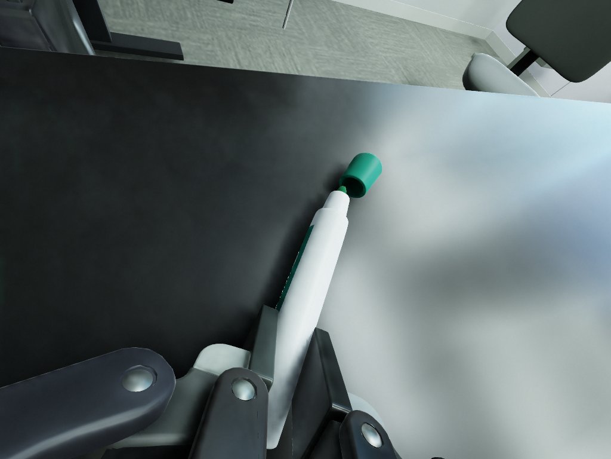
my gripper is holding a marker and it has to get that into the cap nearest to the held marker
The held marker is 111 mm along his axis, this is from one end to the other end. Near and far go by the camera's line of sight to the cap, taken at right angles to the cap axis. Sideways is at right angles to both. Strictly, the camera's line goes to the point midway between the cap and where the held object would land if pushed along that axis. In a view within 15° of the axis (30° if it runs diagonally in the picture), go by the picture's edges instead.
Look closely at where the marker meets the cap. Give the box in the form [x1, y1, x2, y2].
[280, 150, 400, 270]
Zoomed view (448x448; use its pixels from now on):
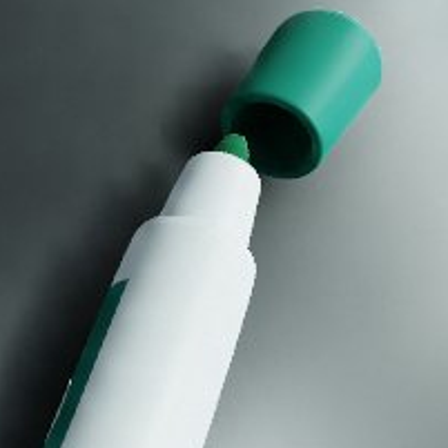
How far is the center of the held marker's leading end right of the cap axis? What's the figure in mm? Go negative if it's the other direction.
-3.7
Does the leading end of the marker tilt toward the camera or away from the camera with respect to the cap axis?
toward
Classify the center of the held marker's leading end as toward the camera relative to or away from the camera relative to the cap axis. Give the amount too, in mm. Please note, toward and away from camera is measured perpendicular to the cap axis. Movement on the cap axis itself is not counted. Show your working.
Leading end at [236, 140], cap at [269, 138]
Gap along the axis ≈ 6.3 mm
Pushed straight in, it lands at [255, 116]
Its miss has a component of 9.3 px toward the camera
Scale that way ≈ 4.89 px/mm
Offset = 9.3 / 4.89 = 1.9 mm
Answer: 1.9 mm toward
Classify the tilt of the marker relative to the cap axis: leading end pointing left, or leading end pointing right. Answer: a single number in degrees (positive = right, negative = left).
-15
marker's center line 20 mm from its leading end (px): [196, 248]
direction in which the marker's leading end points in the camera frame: [0.34, -0.82, 0.46]
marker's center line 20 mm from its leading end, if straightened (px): [167, 225]
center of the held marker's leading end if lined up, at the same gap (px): [250, 163]
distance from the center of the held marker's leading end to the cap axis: 4.2 mm
